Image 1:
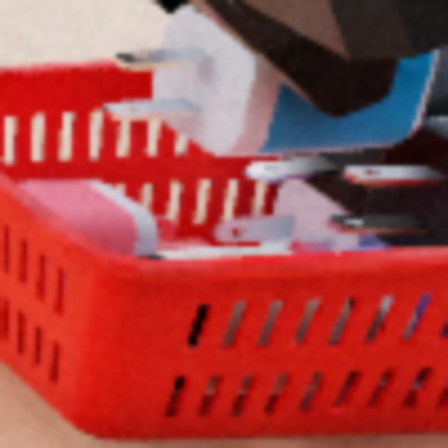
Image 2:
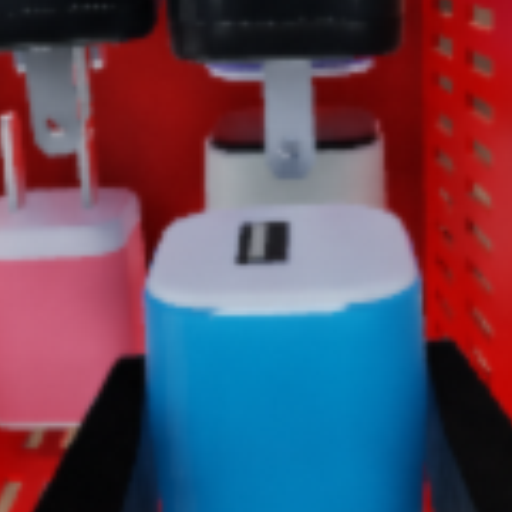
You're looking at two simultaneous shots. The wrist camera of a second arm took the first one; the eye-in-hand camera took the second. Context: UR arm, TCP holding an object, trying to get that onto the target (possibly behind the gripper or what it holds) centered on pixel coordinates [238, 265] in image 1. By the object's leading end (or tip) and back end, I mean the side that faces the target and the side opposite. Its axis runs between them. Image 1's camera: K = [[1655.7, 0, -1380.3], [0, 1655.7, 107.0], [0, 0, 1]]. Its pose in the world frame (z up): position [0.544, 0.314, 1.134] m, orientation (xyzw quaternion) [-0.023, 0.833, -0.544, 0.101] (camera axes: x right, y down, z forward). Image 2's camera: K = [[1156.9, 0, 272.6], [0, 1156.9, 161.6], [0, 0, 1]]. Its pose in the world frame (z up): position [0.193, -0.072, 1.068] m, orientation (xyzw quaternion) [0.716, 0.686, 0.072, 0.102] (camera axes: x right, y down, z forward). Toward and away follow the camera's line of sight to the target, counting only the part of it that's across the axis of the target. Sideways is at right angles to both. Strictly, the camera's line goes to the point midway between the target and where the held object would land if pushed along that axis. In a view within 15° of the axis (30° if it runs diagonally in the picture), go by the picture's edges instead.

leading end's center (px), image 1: x=273, y=136
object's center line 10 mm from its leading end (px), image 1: x=282, y=96
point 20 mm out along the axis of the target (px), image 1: x=258, y=189
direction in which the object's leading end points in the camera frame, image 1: [0.20, 0.90, 0.39]
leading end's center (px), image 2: x=289, y=323
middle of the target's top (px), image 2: x=296, y=244
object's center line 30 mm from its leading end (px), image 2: x=287, y=447
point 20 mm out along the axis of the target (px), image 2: x=293, y=289
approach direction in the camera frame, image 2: [0.04, -0.25, 0.97]
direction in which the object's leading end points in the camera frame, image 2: [0.02, -0.30, 0.95]
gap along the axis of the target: 0.0334 m
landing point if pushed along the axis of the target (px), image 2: x=294, y=242
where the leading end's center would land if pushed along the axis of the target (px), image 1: x=239, y=264

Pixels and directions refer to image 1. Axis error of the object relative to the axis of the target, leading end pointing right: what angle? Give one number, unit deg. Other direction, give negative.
+2
